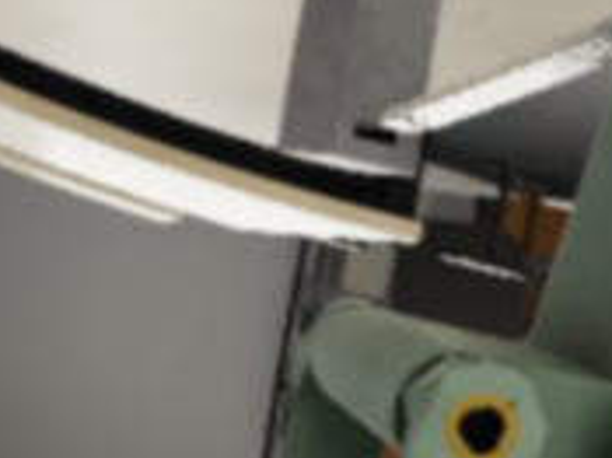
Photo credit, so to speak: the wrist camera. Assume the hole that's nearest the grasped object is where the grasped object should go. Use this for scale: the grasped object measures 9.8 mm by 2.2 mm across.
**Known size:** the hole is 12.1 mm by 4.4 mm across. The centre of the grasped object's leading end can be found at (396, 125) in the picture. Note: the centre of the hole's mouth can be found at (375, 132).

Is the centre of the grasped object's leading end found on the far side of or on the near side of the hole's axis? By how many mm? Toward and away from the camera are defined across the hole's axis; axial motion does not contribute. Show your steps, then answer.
Leading end at (396, 125), hole at (375, 132)
Gap along the axis ≈ 19.0 mm
Pushed straight in, it lands at (345, 124)
Its miss has a component of 30.0 px to the near side
Scale that way ≈ 3.61 px/mm
Offset = 30.0 / 3.61 = 8.3 mm
Answer: 8.3 mm to the near side
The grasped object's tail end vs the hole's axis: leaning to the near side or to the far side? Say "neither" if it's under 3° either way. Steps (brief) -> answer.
Leading end at (396, 125)
50 mm back along its center line: (508, 81)
If it were straight, that would be at (568, 125)
The difference has a component of 50.7 px to the near side
At about 4.13 px/mm, that's 50.7 / 4.13 = 12.3 mm
Its tail end leans asin(12.3 / 50) = 14° that way, so its leading end points to the far side
Answer: near side
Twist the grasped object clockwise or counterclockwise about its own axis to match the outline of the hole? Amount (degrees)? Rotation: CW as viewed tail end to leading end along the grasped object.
2° counterclockwise
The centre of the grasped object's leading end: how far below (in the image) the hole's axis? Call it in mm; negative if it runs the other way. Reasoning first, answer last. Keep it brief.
Leading end at (396, 125), hole at (375, 132)
Gap along the axis ≈ 19.0 mm
Pushed straight in, it lands at (345, 124)
Its miss has a component of 7.1 px toward the top of the picture
Scale that way ≈ 4.41 px/mm
Offset = 7.1 / 4.41 = 1.6 mm
Answer: -1.6
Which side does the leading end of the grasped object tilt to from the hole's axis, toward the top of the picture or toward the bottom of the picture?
down
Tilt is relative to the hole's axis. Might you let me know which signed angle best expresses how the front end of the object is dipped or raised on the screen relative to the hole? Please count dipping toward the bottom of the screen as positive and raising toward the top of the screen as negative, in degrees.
+9°
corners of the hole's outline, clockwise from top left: (355, 116), (397, 128), (395, 147), (352, 136)
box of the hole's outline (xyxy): [352, 116, 397, 147]
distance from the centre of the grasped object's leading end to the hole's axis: 8.5 mm
